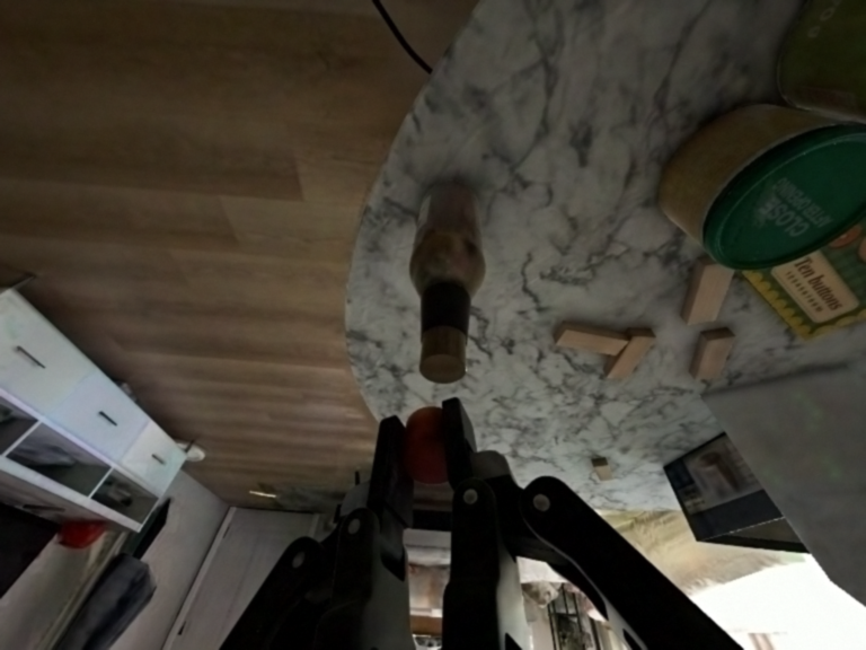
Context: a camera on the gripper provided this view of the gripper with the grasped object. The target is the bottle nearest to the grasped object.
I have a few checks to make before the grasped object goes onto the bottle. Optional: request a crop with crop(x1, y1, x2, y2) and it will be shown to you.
crop(360, 320, 540, 500)
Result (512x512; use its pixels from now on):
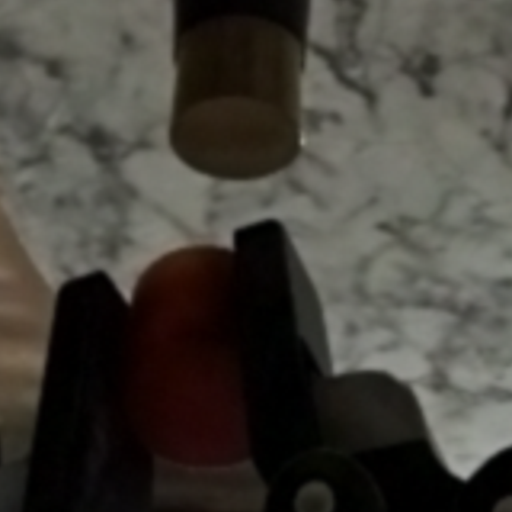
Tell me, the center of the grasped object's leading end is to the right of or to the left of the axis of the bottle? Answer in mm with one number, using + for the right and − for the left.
-2.9
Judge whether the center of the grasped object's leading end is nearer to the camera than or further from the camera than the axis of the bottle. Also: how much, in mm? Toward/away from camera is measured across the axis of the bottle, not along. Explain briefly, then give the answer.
Leading end at (207, 310), bottle at (235, 141)
Gap along the axis ≈ 17.8 mm
Pushed straight on, it lands at (213, 214)
Its miss has a component of 74.4 px further from the camera
Scale that way ≈ 3.6 px/mm
Offset = 74.4 / 3.6 = 20.7 mm
Answer: 20.7 mm further
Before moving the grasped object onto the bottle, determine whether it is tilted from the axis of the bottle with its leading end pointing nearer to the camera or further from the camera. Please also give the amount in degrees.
22 deg further
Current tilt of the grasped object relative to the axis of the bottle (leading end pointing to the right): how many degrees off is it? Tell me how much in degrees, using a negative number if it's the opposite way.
1
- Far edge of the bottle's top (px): (232, 181)
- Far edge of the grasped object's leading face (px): (204, 372)
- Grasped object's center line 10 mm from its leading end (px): (203, 356)
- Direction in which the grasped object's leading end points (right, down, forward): [0.06, -0.36, 0.93]
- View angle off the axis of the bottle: 52 deg
